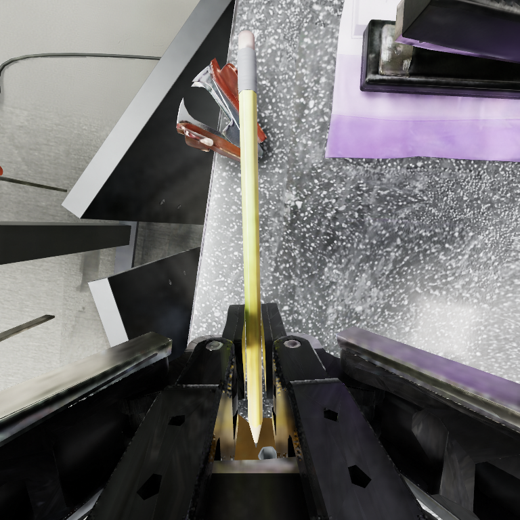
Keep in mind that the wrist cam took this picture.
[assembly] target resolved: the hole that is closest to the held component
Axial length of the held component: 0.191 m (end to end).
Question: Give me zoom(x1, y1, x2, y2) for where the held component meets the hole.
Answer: zoom(210, 390, 310, 490)
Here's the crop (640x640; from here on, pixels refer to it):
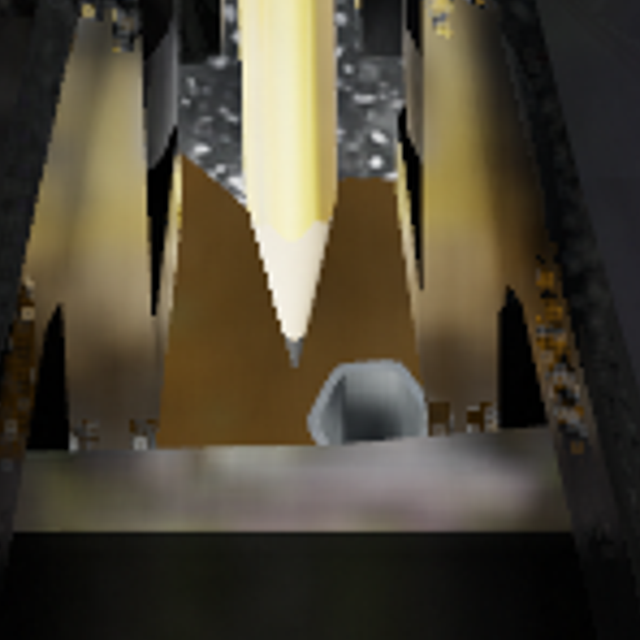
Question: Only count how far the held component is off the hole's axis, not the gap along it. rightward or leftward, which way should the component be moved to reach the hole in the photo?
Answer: rightward
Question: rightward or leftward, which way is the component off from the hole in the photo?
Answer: leftward
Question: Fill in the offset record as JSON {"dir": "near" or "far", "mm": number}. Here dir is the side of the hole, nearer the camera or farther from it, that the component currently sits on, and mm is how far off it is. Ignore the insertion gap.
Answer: {"dir": "near", "mm": 3.4}
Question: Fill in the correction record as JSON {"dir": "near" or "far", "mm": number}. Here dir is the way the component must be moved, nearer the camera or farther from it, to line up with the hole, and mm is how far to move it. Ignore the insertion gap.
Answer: {"dir": "far", "mm": 3.4}
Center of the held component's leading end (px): (295, 364)
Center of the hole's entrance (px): (372, 418)
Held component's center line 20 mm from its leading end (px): (290, 150)
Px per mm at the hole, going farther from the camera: 11.7
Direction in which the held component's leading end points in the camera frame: [0.02, 0.99, 0.15]
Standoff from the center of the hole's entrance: 9.6 mm
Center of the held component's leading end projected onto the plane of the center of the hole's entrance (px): (300, 464)
